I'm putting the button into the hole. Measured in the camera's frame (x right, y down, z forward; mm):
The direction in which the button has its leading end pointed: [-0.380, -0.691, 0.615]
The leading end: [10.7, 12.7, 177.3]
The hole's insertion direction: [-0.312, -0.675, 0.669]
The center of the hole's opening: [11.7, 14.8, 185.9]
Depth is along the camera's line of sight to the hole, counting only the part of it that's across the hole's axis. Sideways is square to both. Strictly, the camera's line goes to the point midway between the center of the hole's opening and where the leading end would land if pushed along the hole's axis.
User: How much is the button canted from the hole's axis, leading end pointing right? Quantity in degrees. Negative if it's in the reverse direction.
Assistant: -3
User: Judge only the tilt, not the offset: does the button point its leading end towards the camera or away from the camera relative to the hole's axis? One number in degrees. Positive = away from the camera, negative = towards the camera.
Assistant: -4
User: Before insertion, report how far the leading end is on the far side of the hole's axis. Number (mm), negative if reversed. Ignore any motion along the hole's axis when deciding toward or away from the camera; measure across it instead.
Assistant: -8
